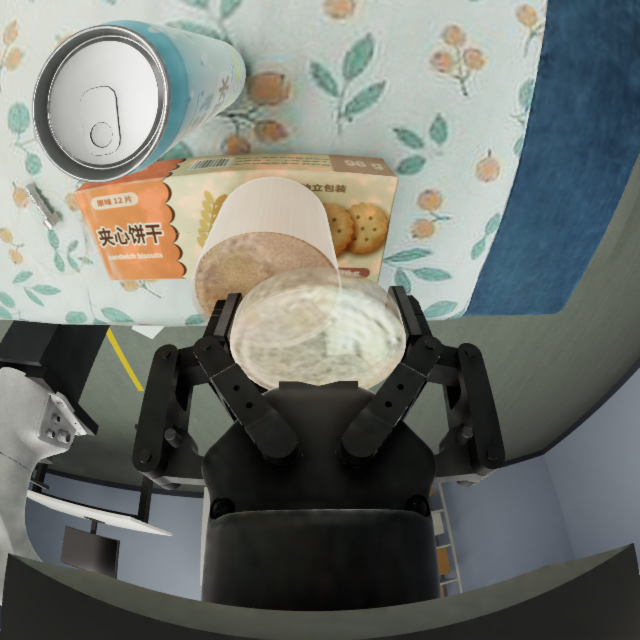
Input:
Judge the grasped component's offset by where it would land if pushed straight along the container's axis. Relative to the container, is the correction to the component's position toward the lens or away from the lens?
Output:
Toward the lens

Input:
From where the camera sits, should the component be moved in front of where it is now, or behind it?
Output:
in front

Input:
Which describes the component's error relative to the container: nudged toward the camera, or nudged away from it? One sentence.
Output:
It's nudged away from the camera.

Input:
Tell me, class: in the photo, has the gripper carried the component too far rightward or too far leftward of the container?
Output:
It has carried it too far rightward.

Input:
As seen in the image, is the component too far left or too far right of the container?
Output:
Too far right

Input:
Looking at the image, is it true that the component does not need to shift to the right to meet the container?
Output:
Yes

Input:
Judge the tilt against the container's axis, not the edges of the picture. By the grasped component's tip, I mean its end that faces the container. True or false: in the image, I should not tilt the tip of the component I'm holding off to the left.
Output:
False
